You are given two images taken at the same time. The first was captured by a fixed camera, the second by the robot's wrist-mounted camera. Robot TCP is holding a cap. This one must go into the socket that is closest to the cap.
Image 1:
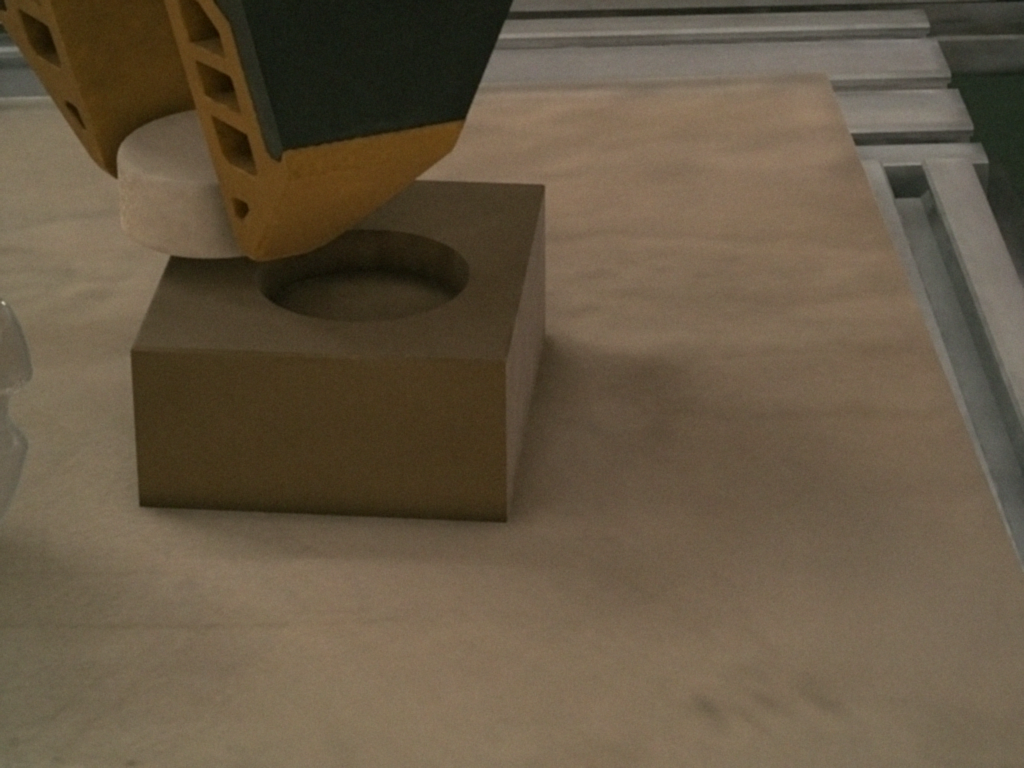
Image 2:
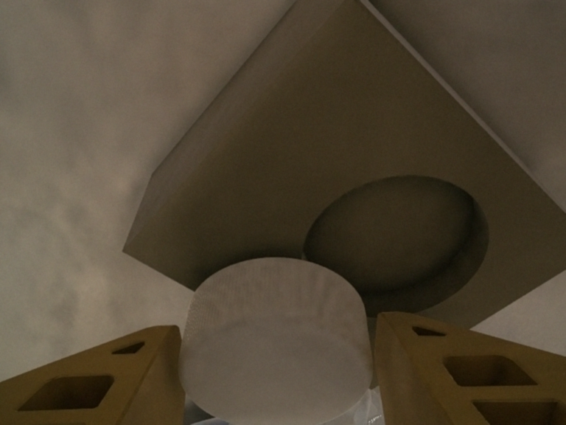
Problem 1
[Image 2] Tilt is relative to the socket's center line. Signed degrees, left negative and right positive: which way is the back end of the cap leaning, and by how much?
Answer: -2°
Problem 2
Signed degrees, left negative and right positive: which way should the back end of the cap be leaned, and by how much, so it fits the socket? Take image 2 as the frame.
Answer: +2°
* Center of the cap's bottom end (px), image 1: (225, 215)
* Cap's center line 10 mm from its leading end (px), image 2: (275, 364)
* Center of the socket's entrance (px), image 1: (362, 274)
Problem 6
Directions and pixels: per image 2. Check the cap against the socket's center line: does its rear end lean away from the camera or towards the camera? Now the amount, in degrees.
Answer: Away, 1 deg
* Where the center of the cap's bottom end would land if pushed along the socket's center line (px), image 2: (276, 301)
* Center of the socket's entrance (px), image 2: (394, 254)
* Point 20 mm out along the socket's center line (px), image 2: (420, 334)
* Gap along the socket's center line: 5.8 mm
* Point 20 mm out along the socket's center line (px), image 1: (359, 167)
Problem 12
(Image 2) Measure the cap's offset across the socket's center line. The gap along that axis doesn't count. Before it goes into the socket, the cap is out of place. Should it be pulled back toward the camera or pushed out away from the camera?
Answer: Pulled back
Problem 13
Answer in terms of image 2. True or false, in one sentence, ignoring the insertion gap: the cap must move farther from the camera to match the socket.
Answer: False, it must not move farther from the camera.
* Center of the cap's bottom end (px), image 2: (276, 322)
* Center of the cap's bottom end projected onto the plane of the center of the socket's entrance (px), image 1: (226, 246)
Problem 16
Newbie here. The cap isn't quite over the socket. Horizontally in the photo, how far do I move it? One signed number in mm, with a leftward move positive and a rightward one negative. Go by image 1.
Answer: -23.2 mm
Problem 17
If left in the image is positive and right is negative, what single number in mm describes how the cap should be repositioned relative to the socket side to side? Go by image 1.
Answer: -23.2 mm
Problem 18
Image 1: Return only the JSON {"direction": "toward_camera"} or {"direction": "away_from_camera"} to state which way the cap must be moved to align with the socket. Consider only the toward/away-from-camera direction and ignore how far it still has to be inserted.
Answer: {"direction": "toward_camera"}
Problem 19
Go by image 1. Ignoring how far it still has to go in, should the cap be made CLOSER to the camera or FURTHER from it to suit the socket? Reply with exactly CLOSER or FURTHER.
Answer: CLOSER
